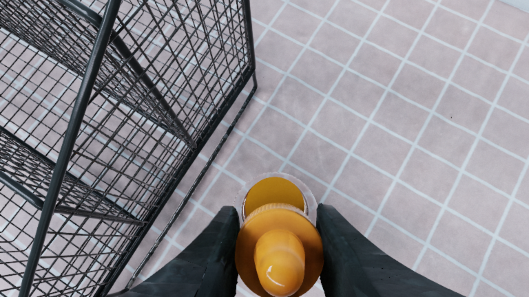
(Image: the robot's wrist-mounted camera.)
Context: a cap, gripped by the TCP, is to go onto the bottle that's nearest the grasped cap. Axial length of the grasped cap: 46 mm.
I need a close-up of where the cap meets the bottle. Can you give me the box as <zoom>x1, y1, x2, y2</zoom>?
<zoom>200, 107, 390, 297</zoom>
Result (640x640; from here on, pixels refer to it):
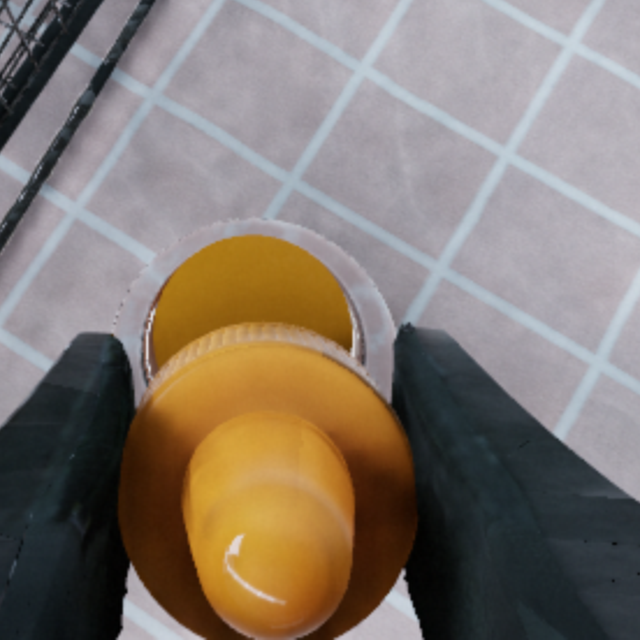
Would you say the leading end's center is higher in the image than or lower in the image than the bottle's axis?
Lower
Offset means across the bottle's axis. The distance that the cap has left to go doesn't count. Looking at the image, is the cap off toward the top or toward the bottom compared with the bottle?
It's off toward the bottom of the image.
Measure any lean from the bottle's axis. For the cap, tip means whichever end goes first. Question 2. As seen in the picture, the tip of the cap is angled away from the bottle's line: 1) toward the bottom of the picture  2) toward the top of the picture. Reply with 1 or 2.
2
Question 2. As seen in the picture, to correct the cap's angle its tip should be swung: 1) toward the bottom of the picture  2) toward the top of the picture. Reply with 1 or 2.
1
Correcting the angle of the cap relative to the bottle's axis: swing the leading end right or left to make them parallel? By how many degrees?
0°
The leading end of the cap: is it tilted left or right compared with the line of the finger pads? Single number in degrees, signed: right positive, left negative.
1
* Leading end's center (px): [263, 460]
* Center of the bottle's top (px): [252, 333]
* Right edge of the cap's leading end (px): [400, 460]
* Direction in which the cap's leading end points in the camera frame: [0.03, 0.13, 0.99]
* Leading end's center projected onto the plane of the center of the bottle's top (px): [263, 458]
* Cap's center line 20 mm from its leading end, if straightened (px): [264, 467]
